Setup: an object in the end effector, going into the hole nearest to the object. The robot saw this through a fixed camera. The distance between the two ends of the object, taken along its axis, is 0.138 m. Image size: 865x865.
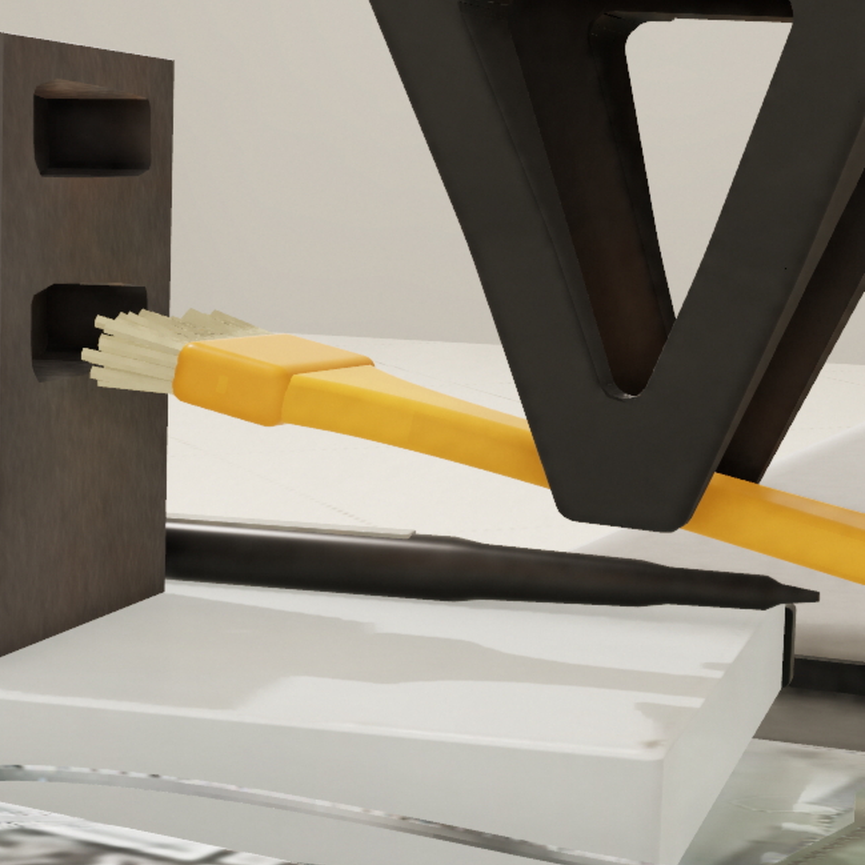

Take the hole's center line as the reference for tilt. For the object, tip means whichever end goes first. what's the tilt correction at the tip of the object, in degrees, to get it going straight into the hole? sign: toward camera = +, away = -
+5°
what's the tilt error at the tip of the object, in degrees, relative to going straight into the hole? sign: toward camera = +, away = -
-5°
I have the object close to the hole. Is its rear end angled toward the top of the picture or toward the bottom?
Bottom
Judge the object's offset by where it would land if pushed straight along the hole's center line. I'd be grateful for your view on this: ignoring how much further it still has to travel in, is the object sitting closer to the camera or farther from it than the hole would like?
farther
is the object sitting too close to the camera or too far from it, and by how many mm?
too far from the camera, 2.4 mm
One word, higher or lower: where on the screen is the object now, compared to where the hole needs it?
lower
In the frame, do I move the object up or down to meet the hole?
up
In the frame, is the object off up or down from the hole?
down
